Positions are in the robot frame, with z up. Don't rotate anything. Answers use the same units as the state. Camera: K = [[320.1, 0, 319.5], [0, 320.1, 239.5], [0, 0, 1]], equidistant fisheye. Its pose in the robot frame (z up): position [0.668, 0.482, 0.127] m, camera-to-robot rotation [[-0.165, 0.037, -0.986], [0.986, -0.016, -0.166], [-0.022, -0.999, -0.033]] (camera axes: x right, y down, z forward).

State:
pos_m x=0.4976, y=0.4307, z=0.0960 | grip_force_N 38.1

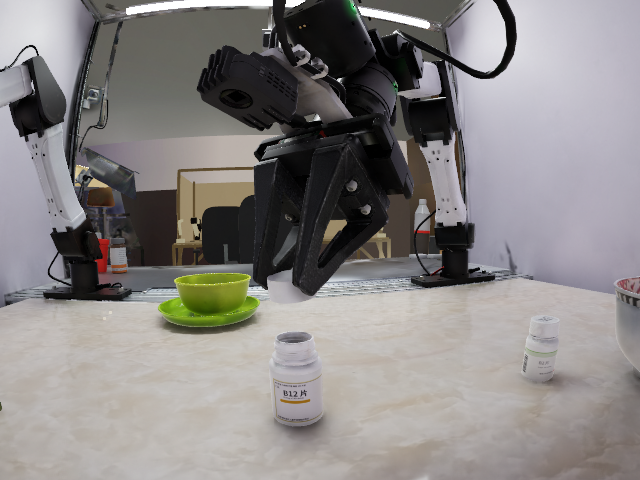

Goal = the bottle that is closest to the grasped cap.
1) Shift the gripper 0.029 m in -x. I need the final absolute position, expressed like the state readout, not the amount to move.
x=0.4686, y=0.4307, z=0.0960
